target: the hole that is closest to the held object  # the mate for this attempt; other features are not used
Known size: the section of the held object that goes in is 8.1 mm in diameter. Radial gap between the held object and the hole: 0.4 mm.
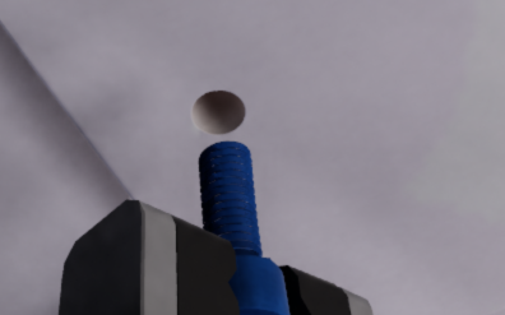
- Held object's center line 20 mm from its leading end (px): (236, 277)
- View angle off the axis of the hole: 34 degrees
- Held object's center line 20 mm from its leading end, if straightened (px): (234, 251)
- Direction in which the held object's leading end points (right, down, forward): [-0.08, -0.77, 0.63]
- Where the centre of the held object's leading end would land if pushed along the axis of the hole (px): (216, 80)
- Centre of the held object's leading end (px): (224, 157)
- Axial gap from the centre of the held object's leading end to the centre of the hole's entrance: 21.2 mm

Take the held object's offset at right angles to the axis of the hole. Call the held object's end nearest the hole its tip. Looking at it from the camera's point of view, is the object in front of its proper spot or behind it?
front

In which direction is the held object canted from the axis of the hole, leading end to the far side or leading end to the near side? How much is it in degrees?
Near side, 16 degrees

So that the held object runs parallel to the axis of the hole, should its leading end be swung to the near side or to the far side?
Far side
